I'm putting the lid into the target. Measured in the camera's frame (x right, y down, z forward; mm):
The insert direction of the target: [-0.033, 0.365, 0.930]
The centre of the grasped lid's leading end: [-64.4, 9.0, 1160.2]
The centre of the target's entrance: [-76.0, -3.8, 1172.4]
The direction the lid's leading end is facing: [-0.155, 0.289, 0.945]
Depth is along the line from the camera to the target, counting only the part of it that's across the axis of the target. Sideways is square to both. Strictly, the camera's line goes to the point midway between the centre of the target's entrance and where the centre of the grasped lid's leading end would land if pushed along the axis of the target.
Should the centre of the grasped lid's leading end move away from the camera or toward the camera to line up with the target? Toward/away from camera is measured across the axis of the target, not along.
Away
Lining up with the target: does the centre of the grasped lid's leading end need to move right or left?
Left
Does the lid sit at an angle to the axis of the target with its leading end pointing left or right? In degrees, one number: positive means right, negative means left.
-7
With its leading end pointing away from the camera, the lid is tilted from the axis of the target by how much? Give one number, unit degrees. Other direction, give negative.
5
